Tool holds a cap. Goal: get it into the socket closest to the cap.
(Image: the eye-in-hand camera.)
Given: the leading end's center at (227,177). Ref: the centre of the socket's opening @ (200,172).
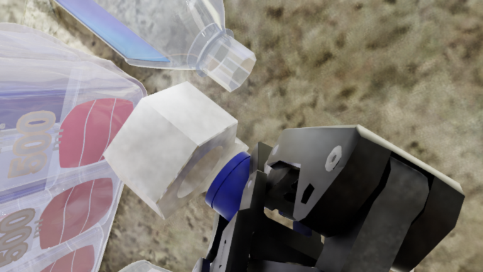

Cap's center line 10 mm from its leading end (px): (242,190)
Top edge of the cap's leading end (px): (246,152)
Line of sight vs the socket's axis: 76°
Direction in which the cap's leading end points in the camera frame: [-0.77, -0.56, 0.30]
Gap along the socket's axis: 13 mm
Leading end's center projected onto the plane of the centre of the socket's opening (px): (207,161)
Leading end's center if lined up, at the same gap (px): (220,188)
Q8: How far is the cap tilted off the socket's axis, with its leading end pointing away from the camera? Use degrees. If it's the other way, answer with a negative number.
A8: 5
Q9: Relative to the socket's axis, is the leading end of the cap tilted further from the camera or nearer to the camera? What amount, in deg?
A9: Further, 5°
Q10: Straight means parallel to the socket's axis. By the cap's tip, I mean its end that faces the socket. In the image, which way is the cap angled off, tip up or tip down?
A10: Tip down
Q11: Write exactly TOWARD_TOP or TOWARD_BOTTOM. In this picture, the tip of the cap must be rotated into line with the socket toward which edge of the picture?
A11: TOWARD_TOP
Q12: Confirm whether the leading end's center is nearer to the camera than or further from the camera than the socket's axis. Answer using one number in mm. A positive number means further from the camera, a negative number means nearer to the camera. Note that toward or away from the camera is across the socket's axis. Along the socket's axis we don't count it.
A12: -4
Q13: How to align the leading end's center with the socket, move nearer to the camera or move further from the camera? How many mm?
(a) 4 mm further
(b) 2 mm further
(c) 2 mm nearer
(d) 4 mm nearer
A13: a
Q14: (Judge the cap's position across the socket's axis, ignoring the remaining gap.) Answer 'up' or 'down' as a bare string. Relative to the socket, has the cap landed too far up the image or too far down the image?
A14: up
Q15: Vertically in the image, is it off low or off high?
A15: High
